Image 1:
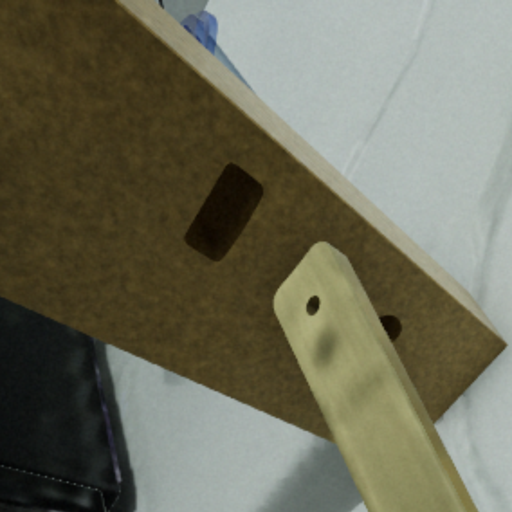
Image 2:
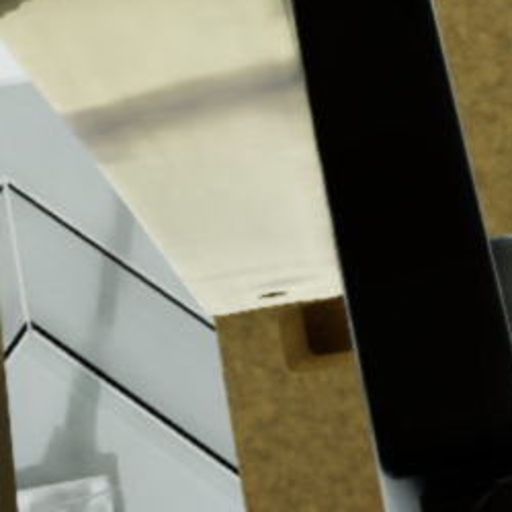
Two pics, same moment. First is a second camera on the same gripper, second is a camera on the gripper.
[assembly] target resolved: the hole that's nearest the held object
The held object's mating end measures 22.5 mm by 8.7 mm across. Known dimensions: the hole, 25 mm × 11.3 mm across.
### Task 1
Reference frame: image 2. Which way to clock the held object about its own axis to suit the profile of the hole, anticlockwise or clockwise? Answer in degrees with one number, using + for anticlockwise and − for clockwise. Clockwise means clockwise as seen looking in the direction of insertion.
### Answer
0

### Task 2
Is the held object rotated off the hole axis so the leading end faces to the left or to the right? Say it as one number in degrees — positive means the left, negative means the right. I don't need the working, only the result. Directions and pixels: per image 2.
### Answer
4

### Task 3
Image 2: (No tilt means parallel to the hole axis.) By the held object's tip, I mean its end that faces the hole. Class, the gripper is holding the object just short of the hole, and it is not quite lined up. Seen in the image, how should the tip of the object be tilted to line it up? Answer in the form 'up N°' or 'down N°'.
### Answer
up 10°

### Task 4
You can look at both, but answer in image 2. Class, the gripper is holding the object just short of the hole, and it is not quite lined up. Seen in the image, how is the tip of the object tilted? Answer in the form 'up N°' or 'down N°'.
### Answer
down 10°

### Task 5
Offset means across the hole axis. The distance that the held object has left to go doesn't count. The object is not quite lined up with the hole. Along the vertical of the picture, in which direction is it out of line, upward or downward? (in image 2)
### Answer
Upward

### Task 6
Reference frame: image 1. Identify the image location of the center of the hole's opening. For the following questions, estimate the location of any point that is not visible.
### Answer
(224, 215)

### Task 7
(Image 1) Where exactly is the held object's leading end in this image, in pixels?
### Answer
(306, 273)

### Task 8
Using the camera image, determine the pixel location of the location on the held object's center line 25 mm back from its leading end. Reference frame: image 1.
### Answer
(341, 345)

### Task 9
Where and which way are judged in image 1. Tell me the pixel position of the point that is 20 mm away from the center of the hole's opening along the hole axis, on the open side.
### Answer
(241, 253)

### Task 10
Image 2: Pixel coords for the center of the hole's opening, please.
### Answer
(354, 329)

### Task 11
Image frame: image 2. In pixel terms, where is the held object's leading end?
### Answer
(274, 279)

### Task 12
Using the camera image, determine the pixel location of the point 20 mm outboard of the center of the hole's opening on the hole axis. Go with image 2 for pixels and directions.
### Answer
(343, 337)

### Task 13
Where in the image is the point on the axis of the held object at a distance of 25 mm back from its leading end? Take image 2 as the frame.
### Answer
(264, 256)

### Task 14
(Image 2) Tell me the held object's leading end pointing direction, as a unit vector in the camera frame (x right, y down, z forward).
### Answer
[0.04, 0.31, 0.95]

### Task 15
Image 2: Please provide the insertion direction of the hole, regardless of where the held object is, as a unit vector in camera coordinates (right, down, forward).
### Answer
[0.11, 0.14, 0.98]

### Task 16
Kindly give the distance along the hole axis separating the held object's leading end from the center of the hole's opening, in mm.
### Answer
29.8 mm

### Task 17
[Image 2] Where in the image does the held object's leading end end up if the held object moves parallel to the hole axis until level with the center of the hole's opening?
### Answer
(296, 272)

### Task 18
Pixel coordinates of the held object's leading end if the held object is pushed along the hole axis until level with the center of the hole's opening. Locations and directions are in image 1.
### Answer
(276, 216)

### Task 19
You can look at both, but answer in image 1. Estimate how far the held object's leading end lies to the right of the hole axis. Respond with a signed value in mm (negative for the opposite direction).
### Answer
12.6

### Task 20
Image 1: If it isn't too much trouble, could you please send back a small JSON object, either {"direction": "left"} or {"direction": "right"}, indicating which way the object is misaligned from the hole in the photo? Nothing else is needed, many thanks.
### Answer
{"direction": "right"}
